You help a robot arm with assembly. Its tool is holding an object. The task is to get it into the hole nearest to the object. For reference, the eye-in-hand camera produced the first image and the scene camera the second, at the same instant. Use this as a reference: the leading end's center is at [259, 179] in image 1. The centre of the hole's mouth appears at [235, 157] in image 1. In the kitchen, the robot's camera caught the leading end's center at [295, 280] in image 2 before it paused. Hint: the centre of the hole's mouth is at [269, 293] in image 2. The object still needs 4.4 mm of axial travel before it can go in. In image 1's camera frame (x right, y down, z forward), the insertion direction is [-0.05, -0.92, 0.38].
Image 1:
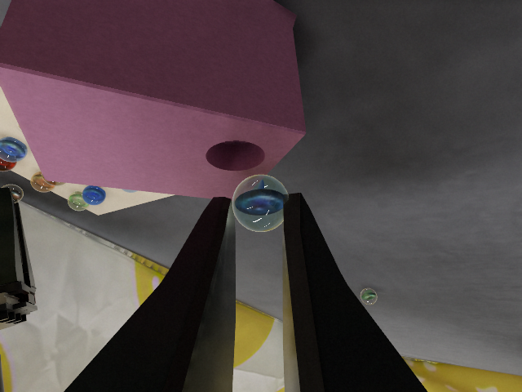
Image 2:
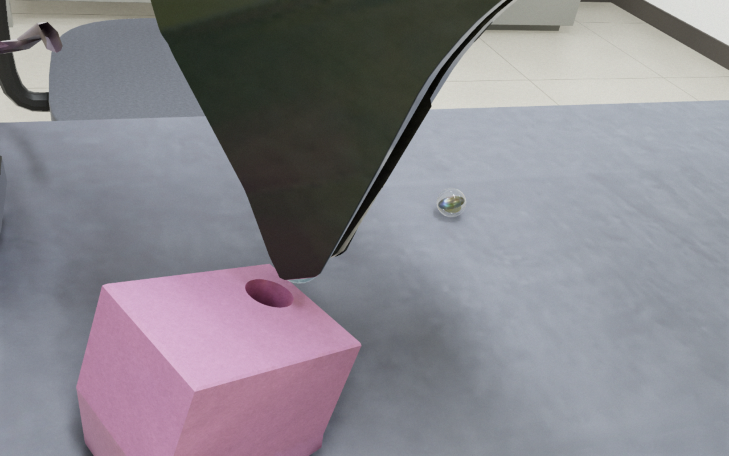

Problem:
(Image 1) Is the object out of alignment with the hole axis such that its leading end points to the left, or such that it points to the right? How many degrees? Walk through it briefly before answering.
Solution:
Leading end at [259, 179]
10 mm back along its center line: [261, 214]
If it were straight, that would be at [261, 216]
The difference has a component of 0.0 px to the right
At about 4.16 px/mm, that's 0.0 / 4.16 = 0.0 mm
Its rear end leans asin(0.0 / 10) = 0° that way
Answer: 0°

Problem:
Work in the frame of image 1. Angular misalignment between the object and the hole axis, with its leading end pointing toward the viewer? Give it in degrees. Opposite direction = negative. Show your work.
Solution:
Leading end at [259, 179]
10 mm back along its center line: [261, 214]
If it were straight, that would be at [261, 216]
The difference has a component of 2.2 px toward the viewer
At about 1.36 px/mm, that's 2.2 / 1.36 = 1.6 mm
Its rear end leans asin(1.6 / 10) = 9° that way, so its leading end points away from the viewer
Answer: -9

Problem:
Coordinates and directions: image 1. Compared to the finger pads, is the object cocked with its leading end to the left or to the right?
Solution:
Left

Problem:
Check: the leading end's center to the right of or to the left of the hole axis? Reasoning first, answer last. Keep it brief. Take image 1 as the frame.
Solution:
Leading end at [259, 179], hole at [235, 157]
Gap along the axis ≈ 4.4 mm
Pushed straight in, it lands at [258, 164]
Its miss has a component of 22.5 px to the right
Scale that way ≈ 3.94 px/mm
Offset = 22.5 / 3.94 = 5.7 mm
Answer: Right

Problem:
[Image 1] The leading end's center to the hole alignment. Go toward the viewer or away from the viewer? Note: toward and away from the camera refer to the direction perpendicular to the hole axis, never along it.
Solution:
Toward

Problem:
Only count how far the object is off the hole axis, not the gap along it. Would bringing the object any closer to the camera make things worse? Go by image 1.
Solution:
No
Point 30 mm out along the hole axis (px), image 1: [238, 282]
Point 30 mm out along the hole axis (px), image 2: [302, 201]
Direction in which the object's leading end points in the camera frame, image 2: [-0.20, 0.93, 0.32]
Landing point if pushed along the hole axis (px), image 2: [290, 293]
